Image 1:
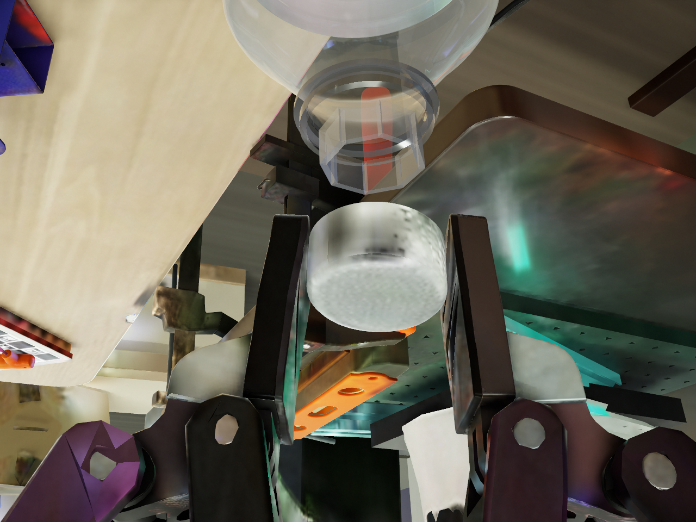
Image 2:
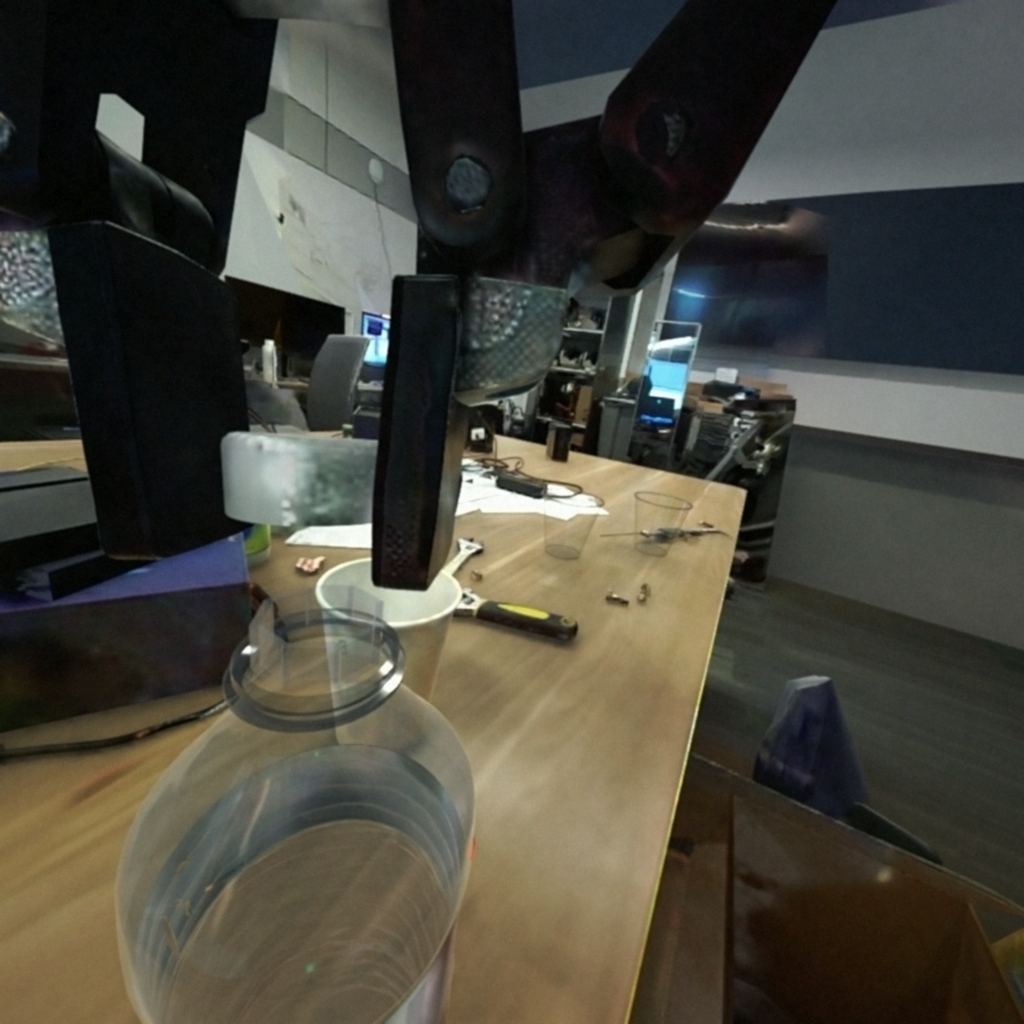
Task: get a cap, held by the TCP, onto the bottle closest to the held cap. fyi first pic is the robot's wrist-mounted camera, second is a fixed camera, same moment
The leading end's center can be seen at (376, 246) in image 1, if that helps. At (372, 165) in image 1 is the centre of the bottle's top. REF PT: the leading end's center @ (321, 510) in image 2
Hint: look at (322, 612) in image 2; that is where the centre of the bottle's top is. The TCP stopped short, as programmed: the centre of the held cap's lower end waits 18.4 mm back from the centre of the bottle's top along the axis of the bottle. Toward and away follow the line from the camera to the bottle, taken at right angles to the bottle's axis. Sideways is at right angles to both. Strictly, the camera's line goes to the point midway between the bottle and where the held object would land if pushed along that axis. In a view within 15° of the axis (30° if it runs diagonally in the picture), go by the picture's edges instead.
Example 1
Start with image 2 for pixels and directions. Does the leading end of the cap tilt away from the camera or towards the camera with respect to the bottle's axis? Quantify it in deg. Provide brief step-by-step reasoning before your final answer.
If it were straight, the cap would be seen about 71° from end-on
It's seen about 80° from end-on
Its rear end leans 80 - 71 = 9° away from the camera, so its leading end points towards the camera
So: Towards, 9°

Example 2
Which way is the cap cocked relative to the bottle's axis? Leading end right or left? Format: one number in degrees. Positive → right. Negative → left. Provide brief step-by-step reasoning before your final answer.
Leading end at (321, 510)
10 mm back along its center line: (322, 446)
If it were straight, that would be at (322, 447)
The difference has a component of 0.8 px left
At about 7.15 px/mm, that's 0.8 / 7.15 = 0.1 mm
Its rear end leans asin(0.1 / 10) = 1° that way, so its leading end points right
So: 1

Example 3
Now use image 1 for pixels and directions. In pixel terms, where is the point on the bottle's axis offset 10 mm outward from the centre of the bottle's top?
(375, 208)

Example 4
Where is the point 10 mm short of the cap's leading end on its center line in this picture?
(376, 291)

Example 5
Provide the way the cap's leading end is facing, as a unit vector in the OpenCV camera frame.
[0.03, -0.82, 0.58]

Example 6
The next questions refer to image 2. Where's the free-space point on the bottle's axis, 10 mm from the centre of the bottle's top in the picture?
(323, 558)

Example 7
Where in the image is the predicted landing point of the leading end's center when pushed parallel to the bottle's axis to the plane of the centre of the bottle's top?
(320, 612)

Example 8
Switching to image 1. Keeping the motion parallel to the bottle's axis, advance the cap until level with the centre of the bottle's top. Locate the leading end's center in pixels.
(371, 166)

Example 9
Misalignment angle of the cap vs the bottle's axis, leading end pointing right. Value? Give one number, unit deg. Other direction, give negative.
4

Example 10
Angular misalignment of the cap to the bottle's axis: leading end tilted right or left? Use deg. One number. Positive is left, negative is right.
-4
